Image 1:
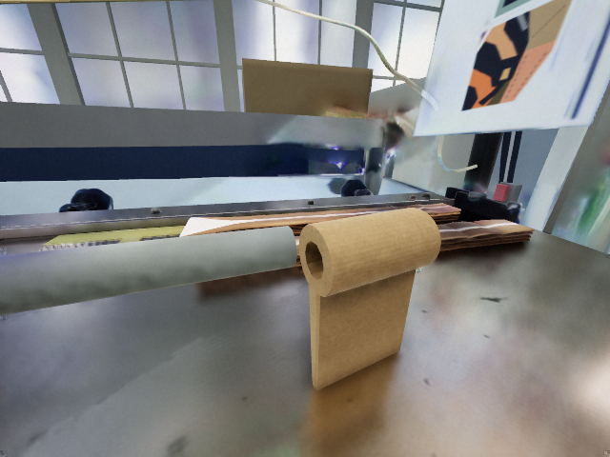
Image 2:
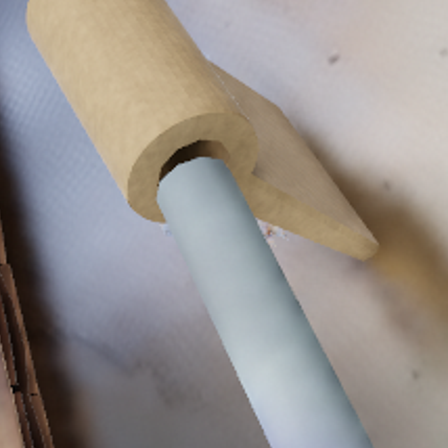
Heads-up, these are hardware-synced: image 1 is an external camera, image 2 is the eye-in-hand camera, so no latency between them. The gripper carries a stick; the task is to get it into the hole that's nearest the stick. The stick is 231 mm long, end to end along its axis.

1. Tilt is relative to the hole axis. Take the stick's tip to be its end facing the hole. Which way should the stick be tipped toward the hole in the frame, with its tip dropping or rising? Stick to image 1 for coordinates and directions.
rising

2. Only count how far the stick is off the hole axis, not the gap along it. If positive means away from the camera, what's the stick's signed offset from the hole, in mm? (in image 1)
-5 mm

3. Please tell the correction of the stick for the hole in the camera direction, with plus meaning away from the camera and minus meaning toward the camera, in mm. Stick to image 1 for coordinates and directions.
+5 mm

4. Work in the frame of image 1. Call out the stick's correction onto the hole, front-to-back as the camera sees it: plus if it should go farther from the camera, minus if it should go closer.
+5 mm

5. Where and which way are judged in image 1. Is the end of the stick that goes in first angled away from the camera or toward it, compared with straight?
toward

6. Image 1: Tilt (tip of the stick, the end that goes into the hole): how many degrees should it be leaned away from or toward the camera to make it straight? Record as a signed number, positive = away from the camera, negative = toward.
3.5°

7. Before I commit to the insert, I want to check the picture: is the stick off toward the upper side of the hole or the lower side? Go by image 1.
It's off toward the upper side in the picture.

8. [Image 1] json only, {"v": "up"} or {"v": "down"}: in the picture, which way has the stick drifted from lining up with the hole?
{"v": "up"}
